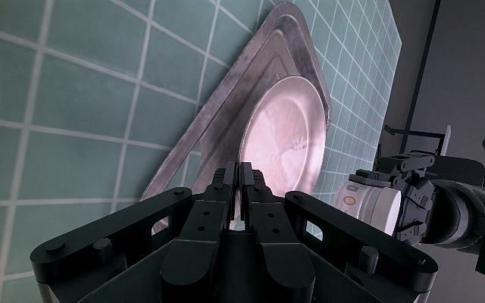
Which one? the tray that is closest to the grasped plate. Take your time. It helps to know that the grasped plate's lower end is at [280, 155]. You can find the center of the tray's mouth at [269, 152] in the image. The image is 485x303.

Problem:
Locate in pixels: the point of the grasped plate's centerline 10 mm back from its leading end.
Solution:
[289, 157]
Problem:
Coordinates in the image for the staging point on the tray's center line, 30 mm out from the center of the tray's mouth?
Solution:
[295, 158]
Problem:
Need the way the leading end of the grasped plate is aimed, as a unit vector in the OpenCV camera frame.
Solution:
[-0.74, -0.18, 0.65]
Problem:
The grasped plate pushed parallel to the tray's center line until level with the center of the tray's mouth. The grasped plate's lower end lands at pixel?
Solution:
[262, 151]
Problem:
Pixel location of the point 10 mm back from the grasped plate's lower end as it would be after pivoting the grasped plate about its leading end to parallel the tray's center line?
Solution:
[289, 157]
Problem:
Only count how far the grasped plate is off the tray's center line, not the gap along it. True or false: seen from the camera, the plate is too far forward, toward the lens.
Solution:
True
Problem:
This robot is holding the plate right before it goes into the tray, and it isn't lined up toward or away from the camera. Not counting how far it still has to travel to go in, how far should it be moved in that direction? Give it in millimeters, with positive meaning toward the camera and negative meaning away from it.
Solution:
-13.5 mm
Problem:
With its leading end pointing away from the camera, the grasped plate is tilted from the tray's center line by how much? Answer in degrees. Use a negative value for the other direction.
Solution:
-0.9
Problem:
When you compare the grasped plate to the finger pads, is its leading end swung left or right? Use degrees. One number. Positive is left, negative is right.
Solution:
46.9
